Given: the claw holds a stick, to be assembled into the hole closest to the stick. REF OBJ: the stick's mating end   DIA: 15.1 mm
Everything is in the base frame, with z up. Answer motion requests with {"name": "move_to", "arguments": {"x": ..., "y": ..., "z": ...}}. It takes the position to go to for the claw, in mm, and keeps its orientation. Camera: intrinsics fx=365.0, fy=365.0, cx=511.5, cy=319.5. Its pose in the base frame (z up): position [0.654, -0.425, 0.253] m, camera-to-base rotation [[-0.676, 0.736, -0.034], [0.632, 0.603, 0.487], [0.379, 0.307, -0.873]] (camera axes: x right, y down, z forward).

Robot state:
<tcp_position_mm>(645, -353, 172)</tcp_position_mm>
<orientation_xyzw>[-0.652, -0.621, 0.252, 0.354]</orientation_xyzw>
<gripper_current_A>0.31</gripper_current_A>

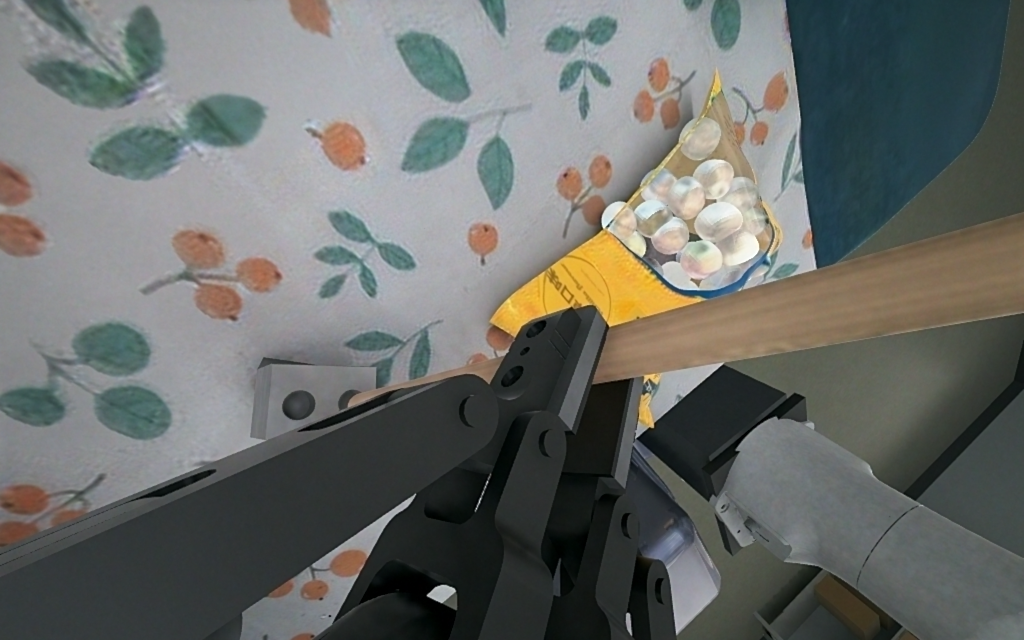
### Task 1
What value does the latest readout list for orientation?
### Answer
[-0.652, -0.621, 0.252, 0.354]

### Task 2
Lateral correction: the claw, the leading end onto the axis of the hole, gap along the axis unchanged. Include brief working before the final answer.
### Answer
Now at (645, -353, 172)
Move by (-2, 0, -2)
x: 645 - 2 = 643
y: -353 + 0 = -353
z: 172 - 2 = 170
Answer: {"name": "move_to", "arguments": {"x": 643, "y": -353, "z": 170}}
